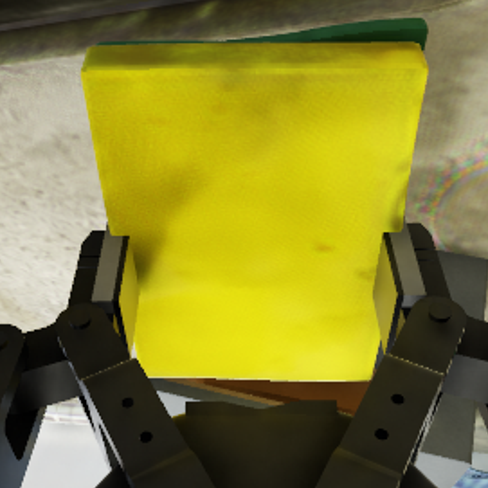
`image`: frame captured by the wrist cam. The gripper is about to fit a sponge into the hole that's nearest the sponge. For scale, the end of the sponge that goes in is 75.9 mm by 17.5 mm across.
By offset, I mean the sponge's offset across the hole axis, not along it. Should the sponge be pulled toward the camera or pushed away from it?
pushed

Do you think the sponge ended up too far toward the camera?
Yes

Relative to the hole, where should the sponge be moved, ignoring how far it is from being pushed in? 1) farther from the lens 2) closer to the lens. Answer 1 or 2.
1

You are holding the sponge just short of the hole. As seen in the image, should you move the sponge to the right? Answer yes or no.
Yes

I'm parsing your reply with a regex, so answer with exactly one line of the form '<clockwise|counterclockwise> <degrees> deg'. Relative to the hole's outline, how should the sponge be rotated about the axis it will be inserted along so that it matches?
clockwise 13 deg

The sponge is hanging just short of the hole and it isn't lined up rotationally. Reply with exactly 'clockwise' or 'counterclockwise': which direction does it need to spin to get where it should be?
clockwise

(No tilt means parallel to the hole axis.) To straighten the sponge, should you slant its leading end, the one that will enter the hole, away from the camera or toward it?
away

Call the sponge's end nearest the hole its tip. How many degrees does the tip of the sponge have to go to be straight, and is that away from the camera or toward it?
13°, away from the camera

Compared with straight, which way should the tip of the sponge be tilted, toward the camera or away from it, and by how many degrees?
Away from the camera, 13°
